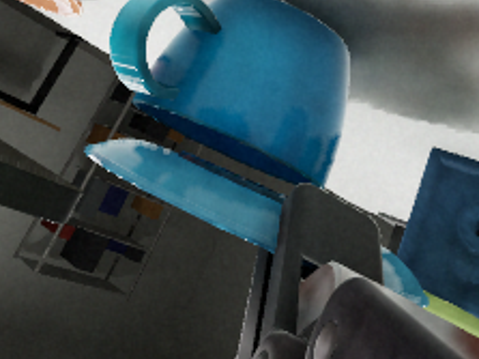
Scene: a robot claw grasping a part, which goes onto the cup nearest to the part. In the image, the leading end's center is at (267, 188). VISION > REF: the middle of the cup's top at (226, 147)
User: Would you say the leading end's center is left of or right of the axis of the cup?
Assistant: right
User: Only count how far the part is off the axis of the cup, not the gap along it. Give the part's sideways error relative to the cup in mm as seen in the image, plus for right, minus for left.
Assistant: +15 mm
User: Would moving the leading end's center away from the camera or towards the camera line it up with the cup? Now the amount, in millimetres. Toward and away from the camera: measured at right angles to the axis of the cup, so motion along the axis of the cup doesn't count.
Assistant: Unclear from this view: somewhere between 13 mm towards and 12 mm away. I'd look again from closer, or from another side.
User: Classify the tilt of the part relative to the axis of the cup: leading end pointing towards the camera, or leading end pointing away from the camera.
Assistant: towards
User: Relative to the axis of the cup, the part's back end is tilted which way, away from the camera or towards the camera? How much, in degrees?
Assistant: away, 4°
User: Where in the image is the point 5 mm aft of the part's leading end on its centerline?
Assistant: (260, 206)
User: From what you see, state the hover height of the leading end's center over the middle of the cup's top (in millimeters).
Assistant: 5 mm
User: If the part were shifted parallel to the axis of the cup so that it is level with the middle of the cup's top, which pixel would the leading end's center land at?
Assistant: (274, 170)
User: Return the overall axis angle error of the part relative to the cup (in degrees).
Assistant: 4°
